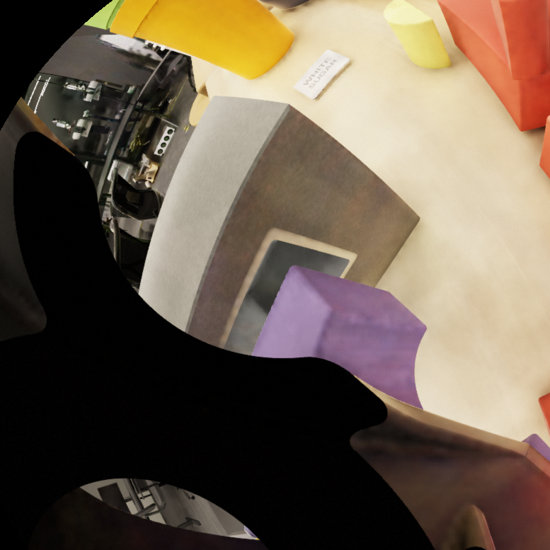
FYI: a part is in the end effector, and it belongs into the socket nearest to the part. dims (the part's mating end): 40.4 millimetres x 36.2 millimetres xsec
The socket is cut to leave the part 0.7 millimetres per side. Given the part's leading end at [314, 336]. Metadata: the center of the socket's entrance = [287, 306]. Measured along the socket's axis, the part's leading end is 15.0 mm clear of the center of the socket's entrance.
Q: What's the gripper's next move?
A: Swing the part's back end 8° right and 15° away from the camera, pivoting on its leading end. Twist it 3° clockwise, as seen from its back end. Shift the part 1.5 mm away from the camera. Then push it straight in.
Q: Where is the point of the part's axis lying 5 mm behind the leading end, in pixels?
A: [322, 348]
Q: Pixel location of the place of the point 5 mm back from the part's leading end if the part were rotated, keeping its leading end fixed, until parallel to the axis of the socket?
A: [326, 348]
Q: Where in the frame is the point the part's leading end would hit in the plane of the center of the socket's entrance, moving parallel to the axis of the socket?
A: [285, 305]
